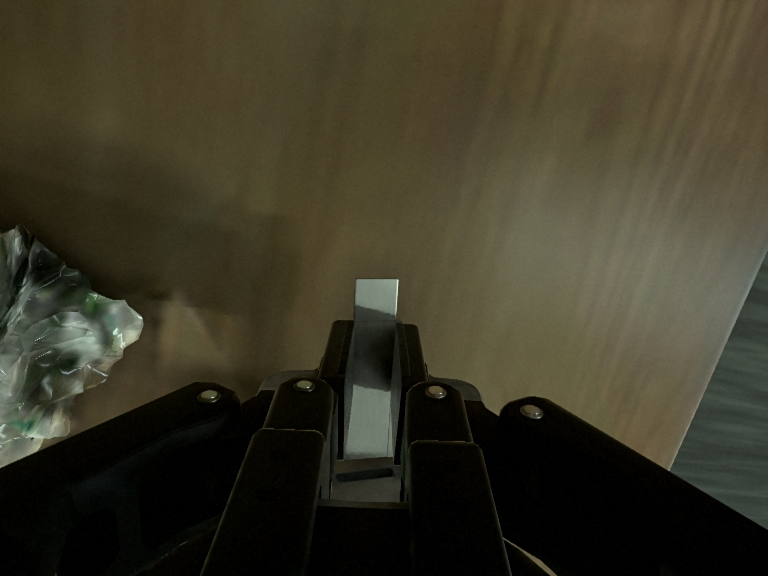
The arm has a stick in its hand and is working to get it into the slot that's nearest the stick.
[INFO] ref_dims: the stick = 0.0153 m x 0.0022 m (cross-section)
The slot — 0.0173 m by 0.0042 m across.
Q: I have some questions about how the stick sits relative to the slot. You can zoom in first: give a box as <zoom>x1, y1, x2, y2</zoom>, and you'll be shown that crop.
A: <zoom>220, 290, 470, 540</zoom>
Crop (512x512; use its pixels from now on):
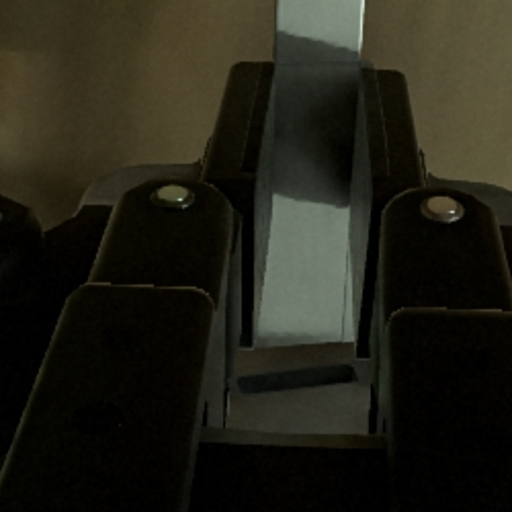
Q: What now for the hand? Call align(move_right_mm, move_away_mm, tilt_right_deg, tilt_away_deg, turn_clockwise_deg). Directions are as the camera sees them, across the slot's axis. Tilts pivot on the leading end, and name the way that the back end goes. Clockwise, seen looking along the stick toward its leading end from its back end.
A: align(-0.4, -4.5, 0, -3, -2)
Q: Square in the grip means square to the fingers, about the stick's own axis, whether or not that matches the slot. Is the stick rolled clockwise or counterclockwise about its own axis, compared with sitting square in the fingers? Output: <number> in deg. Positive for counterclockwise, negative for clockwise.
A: 13
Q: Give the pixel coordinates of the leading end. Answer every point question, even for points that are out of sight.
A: (302, 341)
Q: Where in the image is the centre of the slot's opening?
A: (297, 379)
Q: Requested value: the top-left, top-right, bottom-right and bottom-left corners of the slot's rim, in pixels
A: (235, 377), (351, 363), (359, 381), (240, 395)
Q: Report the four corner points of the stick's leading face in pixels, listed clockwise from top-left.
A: (249, 341), (351, 333), (354, 341), (251, 349)
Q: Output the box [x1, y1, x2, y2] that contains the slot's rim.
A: [235, 363, 359, 395]
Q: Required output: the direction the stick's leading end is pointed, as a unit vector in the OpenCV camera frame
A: [-0.06, 0.96, 0.27]
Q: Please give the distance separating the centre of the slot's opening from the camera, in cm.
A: 17.5 cm
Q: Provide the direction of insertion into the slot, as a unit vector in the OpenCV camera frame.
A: [-0.05, 0.95, 0.32]
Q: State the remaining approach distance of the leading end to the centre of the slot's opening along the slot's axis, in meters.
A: 0.003 m
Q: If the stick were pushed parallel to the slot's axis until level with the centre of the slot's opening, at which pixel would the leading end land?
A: (301, 360)
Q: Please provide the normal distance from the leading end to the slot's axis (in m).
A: 0.005
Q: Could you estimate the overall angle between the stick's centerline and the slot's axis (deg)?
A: 3
